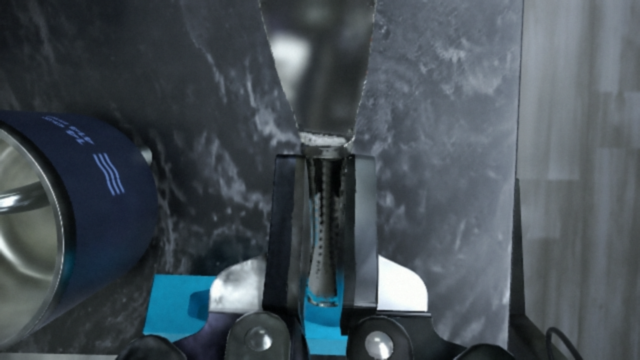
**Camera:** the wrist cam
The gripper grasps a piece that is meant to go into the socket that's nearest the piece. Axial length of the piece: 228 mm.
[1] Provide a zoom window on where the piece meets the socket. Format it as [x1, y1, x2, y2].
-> [220, 190, 390, 360]
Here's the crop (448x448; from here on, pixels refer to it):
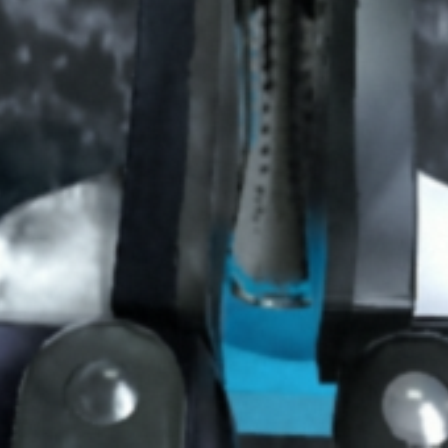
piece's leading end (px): (282, 288)
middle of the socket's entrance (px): (299, 314)
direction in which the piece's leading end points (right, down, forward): [0.01, 0.51, 0.86]
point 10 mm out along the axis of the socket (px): (299, 295)
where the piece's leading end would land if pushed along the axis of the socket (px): (283, 323)

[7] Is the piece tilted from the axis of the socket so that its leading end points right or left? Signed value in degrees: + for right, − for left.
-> -1

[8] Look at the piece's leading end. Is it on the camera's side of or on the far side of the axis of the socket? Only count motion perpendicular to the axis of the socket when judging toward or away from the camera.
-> camera's side

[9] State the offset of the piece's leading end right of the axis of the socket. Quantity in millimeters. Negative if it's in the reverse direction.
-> -2.6

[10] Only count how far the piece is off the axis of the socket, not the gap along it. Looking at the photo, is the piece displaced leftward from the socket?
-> Yes
